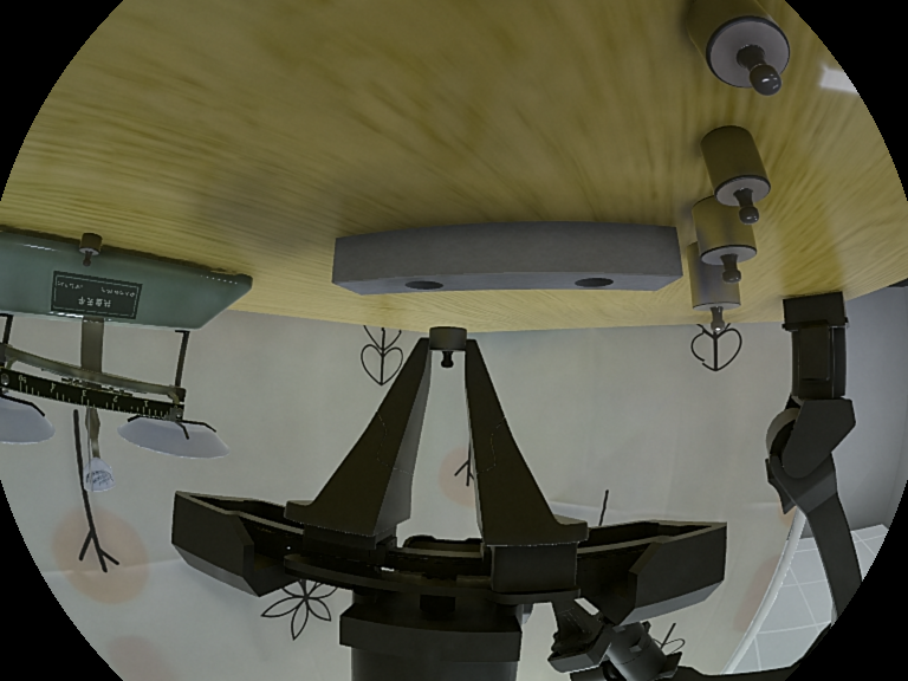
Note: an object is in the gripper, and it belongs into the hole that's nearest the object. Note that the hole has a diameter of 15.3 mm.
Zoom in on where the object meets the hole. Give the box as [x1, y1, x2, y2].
[390, 250, 530, 390]
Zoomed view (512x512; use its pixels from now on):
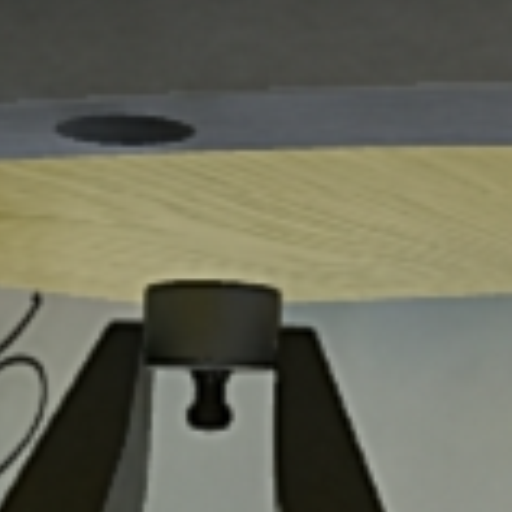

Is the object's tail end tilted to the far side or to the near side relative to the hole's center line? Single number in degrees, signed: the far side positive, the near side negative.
-2

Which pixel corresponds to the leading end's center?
(213, 287)

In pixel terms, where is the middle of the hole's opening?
(125, 131)

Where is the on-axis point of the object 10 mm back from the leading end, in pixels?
(210, 382)

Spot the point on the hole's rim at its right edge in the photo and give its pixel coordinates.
(196, 132)

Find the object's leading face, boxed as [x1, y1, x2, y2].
[143, 278, 282, 296]

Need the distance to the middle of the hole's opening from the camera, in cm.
13.0 cm

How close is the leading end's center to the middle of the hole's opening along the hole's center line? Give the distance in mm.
17.2 mm

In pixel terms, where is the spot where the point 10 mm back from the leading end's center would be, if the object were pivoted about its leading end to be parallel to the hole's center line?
(212, 383)

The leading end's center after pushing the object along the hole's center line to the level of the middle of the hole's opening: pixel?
(215, 128)

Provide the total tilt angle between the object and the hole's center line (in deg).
2
